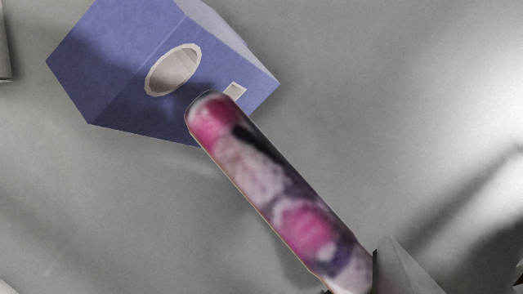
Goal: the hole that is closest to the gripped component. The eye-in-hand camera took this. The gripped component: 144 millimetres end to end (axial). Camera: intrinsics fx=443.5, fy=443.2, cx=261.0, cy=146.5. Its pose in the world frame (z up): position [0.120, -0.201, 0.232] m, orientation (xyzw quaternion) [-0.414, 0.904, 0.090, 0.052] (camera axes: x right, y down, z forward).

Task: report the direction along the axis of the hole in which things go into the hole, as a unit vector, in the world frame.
[0.95, 0.06, -0.31]

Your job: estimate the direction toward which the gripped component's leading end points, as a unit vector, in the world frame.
[0.98, 0.06, -0.18]

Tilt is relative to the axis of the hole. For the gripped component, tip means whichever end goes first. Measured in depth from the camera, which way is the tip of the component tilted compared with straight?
Toward the camera

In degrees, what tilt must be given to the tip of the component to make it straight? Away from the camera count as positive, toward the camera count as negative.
+7°

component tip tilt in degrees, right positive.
-2

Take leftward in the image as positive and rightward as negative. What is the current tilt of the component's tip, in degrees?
2°

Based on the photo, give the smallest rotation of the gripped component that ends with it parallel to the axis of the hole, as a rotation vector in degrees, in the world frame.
[0, 7, 0]

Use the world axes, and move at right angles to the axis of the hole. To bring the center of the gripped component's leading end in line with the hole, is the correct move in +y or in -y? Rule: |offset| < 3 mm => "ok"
ok
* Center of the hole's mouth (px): (173, 70)
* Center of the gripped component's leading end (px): (200, 103)
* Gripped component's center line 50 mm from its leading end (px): (312, 230)
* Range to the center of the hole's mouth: 14.4 cm
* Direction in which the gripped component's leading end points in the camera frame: [-0.65, -0.73, 0.21]
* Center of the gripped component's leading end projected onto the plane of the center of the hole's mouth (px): (173, 71)
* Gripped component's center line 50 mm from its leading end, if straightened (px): (306, 233)
